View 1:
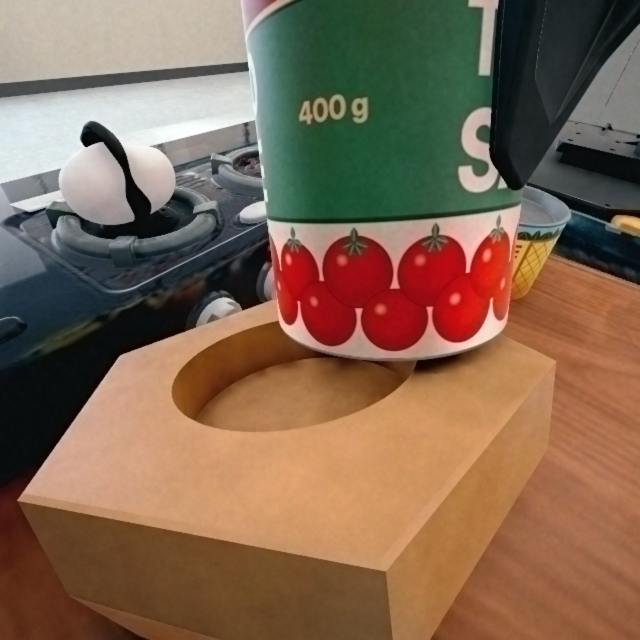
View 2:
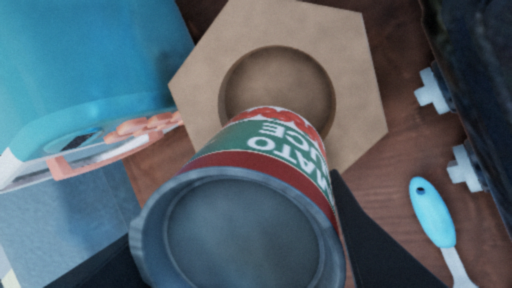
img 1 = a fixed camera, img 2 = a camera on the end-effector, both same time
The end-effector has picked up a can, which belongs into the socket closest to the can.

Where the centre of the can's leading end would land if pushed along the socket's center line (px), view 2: [269, 156]
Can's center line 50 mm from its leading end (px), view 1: [386, 124]
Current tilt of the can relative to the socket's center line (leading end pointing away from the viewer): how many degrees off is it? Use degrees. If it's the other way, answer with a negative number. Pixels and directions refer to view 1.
+1
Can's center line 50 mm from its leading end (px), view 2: [253, 208]
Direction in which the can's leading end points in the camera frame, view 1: [0.07, 0.93, 0.36]
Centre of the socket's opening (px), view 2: [275, 107]
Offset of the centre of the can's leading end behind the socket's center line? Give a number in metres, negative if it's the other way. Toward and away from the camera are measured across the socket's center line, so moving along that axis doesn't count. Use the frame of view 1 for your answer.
+0.0102
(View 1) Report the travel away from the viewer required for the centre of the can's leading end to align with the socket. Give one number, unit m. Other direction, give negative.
-0.0102
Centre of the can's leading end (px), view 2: [268, 160]
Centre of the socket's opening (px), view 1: [295, 356]
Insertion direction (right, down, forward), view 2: [0.12, -0.29, 0.95]
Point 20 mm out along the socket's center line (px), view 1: [283, 288]
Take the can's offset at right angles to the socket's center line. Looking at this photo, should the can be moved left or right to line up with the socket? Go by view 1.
It should be moved left.
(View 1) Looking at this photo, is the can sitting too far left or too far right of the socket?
It's sitting too far right.
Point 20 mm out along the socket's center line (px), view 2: [272, 114]
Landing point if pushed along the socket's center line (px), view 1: [388, 331]
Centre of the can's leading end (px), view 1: [386, 311]
